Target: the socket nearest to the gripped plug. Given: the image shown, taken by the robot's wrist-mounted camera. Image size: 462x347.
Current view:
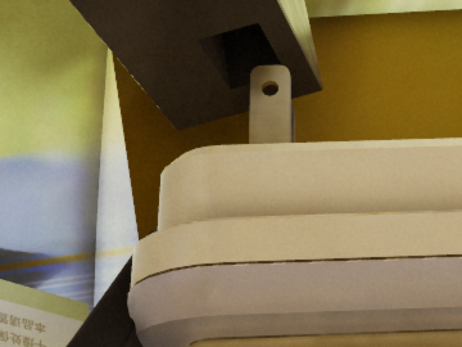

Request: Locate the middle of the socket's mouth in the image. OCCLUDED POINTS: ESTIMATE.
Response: [243, 57]

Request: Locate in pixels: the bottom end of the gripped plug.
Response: [273, 84]

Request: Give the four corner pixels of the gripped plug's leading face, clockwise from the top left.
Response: [250, 65], [289, 64], [294, 102], [258, 103]

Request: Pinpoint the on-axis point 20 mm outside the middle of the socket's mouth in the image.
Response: [262, 164]

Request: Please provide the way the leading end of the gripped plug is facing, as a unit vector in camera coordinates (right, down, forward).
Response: [-0.04, -0.88, 0.48]

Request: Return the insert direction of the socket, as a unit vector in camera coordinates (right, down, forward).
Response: [-0.21, -0.84, 0.50]

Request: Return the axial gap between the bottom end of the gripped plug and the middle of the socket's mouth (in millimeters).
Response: 4 mm

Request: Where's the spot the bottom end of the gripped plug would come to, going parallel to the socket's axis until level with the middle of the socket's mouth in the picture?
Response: [269, 63]

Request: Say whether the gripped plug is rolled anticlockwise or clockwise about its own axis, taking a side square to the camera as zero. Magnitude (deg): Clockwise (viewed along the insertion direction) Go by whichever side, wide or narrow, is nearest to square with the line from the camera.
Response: Anticlockwise, 4 degrees

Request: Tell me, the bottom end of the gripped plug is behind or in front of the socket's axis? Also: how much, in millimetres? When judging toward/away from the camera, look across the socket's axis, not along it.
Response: Behind, 3 mm

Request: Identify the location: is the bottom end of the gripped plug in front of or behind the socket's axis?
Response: Behind

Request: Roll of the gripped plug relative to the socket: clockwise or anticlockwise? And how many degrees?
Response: Clockwise, 11 degrees

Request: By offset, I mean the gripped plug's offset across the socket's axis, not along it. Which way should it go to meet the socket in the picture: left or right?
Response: Left

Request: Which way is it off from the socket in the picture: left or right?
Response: Right

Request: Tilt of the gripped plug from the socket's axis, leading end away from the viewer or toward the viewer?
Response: Toward

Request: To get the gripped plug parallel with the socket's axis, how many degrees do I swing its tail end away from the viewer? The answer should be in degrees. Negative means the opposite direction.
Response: -2
